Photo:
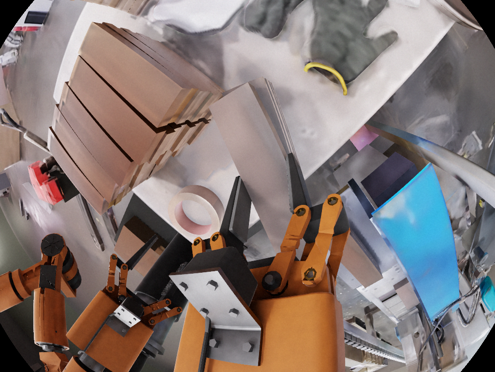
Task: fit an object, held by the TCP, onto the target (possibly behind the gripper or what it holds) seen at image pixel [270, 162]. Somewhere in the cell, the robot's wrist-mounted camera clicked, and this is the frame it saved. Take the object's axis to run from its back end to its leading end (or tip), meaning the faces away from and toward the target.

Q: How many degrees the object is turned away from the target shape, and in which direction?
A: 8° counterclockwise
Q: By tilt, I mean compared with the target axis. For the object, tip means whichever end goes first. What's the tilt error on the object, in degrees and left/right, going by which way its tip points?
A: 11° right
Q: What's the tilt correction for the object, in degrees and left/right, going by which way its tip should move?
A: 11° left
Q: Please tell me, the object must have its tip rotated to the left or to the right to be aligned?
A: To the left.
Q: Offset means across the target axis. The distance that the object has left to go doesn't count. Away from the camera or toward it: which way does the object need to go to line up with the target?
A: toward
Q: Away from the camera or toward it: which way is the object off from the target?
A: away
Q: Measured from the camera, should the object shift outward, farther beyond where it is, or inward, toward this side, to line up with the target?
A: Inward
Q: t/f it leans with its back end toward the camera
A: true
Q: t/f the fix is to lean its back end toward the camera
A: false
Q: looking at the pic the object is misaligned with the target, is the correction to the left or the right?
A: to the left
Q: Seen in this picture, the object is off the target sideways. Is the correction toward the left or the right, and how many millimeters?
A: Toward the left, 4 mm
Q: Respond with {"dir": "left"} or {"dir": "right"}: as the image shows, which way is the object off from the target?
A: {"dir": "right"}
